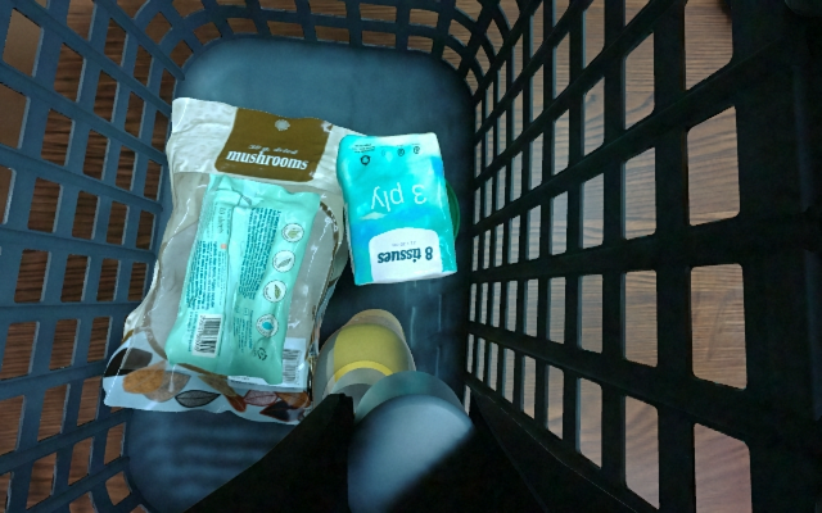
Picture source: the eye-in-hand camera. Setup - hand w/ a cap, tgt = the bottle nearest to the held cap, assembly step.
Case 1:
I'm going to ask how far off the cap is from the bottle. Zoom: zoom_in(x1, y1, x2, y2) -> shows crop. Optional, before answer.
zoom_in(330, 233, 610, 513)
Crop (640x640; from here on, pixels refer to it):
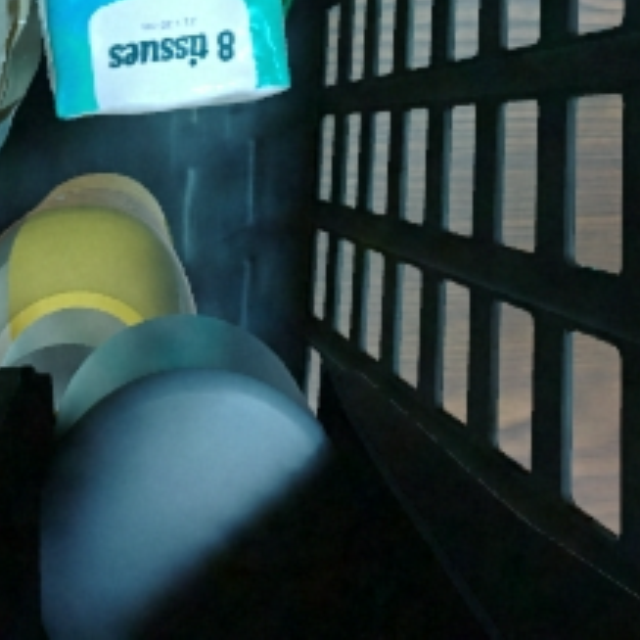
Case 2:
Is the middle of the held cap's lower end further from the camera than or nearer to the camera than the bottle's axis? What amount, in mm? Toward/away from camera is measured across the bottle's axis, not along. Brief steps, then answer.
Leading end at (182, 448), bottle at (65, 438)
Gap along the axis ≈ 18.9 mm
Pushed straight on, it lands at (175, 400)
Its miss has a component of 40.0 px nearer to the camera
Scale that way ≈ 7.19 px/mm
Offset = 40.0 / 7.19 = 5.6 mm
=> 5.6 mm nearer
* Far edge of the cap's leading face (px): (177, 588)
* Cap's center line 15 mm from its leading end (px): (189, 498)
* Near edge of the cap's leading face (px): (187, 314)
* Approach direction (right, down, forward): [-0.06, 0.10, 0.99]
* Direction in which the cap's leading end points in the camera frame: [-0.05, 0.12, 0.99]
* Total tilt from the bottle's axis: 1°
